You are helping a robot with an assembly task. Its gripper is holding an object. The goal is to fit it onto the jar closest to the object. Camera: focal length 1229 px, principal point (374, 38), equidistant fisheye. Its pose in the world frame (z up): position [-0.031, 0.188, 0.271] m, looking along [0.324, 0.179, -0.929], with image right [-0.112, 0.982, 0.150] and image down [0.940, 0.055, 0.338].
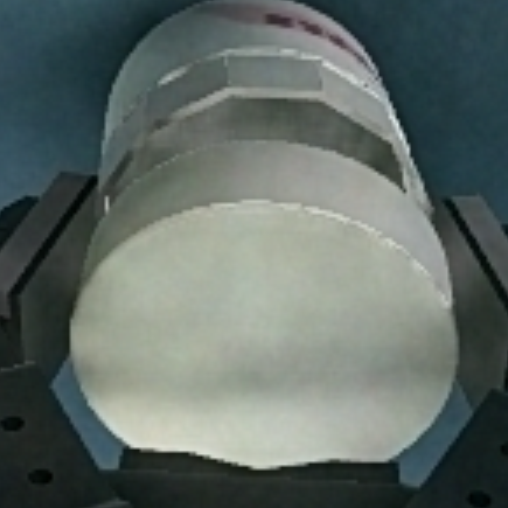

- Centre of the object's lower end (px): (266, 291)
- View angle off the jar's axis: 30°
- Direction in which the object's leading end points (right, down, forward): [-0.04, -0.46, 0.89]
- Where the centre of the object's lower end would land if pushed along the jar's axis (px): (263, 268)
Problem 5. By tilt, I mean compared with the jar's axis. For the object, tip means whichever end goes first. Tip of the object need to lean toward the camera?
No
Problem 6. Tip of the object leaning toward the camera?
Yes
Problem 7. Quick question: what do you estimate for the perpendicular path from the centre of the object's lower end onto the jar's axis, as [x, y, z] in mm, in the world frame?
[-4.4, -0.3, 0.0]
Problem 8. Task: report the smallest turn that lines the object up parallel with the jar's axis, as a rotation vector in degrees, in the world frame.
[-5, -8, 0]
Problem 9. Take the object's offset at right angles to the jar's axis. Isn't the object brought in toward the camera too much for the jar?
No
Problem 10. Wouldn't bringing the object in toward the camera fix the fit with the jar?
Yes
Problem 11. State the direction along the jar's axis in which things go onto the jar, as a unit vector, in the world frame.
[0.00, 0.00, -1.00]
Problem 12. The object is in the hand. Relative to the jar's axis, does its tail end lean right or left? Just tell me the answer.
Left
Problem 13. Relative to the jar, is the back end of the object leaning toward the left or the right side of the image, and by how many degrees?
Toward the left side, 7 degrees
